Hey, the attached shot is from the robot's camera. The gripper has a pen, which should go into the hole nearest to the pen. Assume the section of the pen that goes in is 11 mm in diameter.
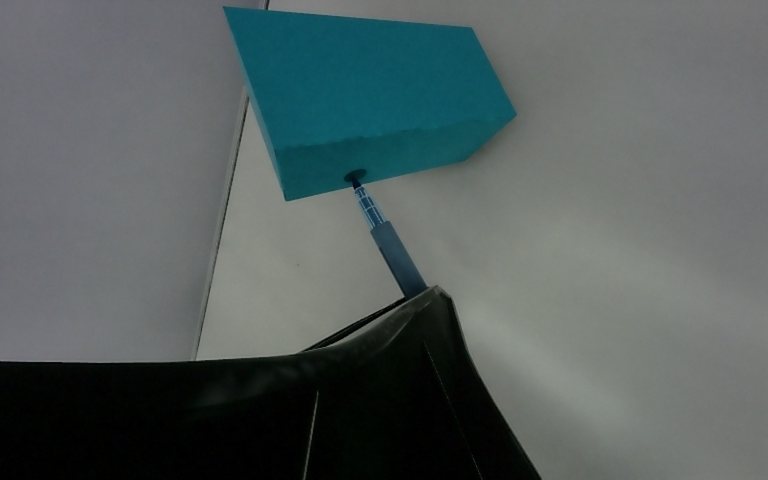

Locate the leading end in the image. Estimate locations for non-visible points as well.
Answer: (352, 178)
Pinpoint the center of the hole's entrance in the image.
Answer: (355, 175)
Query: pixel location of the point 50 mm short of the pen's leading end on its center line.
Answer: (404, 269)
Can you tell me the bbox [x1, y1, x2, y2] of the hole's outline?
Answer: [343, 169, 366, 182]
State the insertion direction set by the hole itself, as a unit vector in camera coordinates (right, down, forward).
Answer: [-0.37, -0.92, 0.12]
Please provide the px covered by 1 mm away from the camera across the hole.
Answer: 0.9
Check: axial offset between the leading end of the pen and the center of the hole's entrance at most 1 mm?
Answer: yes
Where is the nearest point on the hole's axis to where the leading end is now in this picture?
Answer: (355, 176)
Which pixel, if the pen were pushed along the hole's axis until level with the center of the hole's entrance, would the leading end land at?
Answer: (352, 177)
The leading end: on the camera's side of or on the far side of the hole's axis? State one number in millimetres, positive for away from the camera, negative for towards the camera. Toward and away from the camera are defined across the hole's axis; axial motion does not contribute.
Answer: +1
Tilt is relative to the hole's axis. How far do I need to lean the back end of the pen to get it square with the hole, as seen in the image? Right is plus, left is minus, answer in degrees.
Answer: -7.3°
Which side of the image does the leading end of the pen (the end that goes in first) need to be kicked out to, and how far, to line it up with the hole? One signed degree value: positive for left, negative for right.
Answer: -7.3°
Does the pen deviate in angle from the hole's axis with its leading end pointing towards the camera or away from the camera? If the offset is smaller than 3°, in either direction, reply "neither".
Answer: neither
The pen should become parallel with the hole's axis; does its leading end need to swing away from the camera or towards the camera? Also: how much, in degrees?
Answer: away, 0.6°
